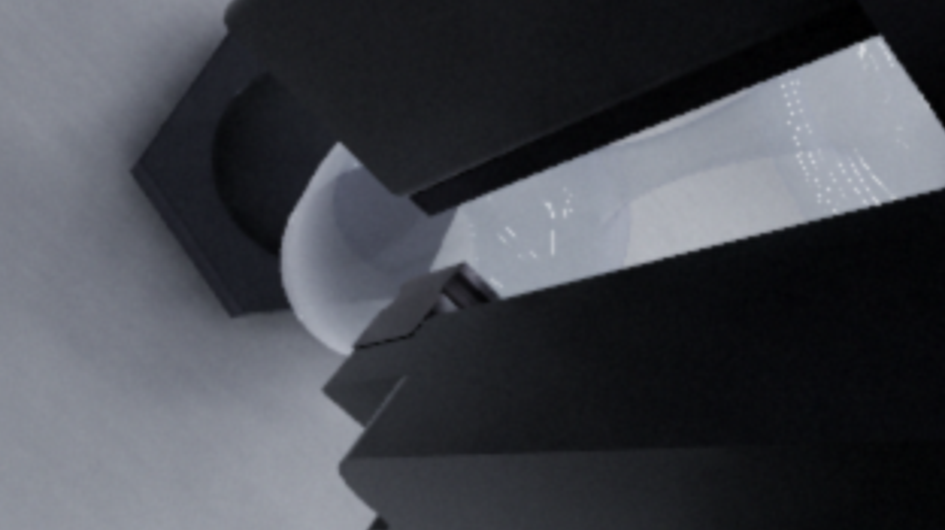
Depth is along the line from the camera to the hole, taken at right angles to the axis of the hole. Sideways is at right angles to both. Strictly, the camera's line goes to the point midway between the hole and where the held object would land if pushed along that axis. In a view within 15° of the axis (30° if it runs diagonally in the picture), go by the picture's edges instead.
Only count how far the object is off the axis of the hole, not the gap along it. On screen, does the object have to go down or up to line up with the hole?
Up
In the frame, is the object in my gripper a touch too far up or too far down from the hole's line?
down
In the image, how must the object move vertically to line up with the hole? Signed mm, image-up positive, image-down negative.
+35 mm
